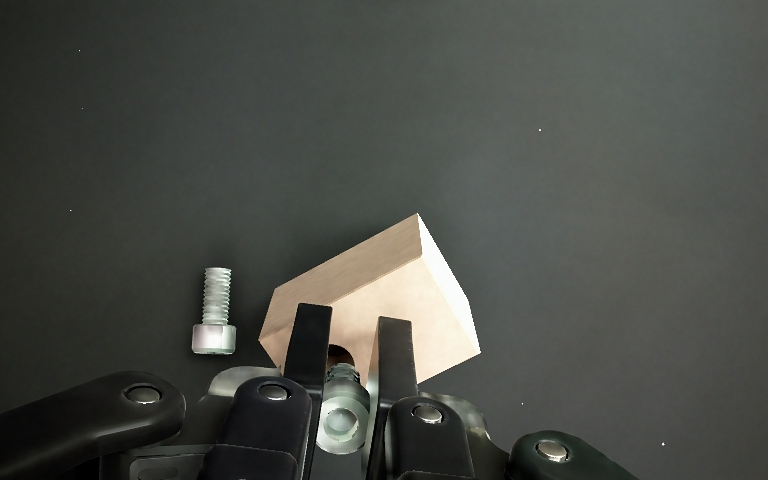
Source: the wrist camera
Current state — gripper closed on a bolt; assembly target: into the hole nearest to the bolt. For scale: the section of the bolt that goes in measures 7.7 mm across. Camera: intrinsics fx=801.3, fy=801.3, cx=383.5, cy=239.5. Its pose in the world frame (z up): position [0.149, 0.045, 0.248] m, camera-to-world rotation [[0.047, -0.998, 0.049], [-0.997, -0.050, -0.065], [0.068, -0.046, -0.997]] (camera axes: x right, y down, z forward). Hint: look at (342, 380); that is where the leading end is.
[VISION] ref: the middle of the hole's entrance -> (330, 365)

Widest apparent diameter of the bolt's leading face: 36 px
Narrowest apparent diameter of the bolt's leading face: 34 px
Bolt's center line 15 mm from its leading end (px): (341, 405)
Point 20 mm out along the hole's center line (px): (324, 413)
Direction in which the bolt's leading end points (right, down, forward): [-0.04, -0.16, 0.99]
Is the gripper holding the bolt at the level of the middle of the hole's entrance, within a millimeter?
No
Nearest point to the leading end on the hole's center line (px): (327, 387)
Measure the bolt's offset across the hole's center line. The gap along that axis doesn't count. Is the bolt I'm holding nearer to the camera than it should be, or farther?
It's nearer than it should be.
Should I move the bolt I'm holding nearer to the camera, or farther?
I should move it farther.
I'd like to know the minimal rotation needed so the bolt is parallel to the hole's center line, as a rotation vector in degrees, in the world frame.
[-2, -10, 0]
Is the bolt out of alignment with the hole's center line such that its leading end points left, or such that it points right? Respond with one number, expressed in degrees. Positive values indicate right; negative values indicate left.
-1
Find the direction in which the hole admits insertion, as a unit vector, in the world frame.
[0.38, -0.04, -0.92]
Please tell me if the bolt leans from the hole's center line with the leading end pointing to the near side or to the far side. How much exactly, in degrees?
11° to the far side
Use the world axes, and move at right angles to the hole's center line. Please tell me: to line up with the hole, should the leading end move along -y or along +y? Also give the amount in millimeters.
3 mm +y
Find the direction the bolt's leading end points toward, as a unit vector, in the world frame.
[0.21, -0.02, -0.98]
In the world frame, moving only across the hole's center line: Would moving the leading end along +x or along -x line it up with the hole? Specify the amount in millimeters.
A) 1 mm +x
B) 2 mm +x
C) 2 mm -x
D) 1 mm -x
C
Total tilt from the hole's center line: 11°
